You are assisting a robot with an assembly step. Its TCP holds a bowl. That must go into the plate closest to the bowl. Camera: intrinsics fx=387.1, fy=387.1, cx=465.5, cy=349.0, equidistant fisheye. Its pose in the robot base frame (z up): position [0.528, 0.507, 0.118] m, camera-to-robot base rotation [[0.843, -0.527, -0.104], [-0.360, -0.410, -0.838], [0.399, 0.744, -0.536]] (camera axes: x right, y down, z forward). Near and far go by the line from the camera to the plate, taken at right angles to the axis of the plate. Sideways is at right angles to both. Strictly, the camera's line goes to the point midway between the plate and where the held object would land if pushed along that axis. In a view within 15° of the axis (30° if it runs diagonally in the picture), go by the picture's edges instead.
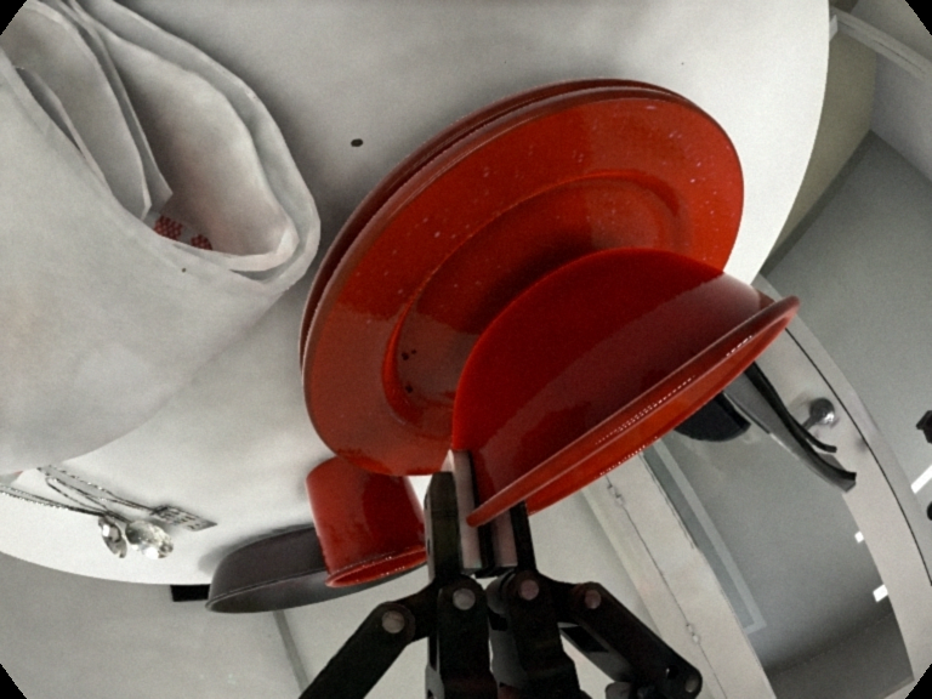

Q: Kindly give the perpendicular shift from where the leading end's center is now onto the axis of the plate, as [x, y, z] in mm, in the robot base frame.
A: [9.3, -24.5, 0.0]
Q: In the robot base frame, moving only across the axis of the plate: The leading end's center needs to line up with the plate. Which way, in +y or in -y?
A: -y
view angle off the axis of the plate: 65°
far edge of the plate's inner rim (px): (614, 388)
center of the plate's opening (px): (579, 336)
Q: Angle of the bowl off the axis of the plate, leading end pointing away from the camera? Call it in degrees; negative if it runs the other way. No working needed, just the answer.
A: -4
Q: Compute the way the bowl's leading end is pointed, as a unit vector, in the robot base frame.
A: [-0.01, 0.06, -1.00]
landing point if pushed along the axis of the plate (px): (557, 323)
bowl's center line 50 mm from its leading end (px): (624, 420)
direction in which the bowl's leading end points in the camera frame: [-0.43, -0.76, 0.48]
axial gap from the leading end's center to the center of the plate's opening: 0.38 cm
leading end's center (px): (561, 329)
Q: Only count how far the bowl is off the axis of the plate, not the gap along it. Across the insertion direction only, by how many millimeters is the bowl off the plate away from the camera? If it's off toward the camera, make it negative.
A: -25.7 mm
